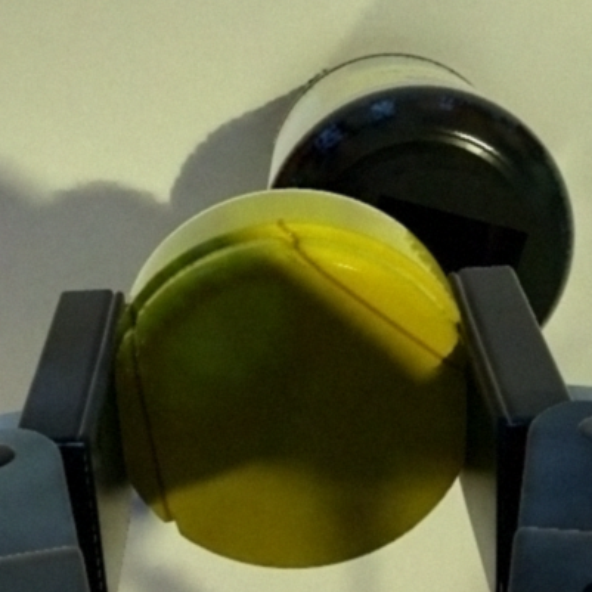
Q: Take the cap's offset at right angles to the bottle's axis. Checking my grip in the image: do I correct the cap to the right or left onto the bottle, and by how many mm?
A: Right, 19 mm
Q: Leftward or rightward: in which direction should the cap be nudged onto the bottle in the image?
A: Rightward
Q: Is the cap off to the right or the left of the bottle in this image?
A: The left
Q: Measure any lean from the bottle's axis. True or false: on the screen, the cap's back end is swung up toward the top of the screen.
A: False
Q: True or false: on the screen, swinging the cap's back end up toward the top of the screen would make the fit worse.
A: False
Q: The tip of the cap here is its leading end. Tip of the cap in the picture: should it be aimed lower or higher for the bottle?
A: lower
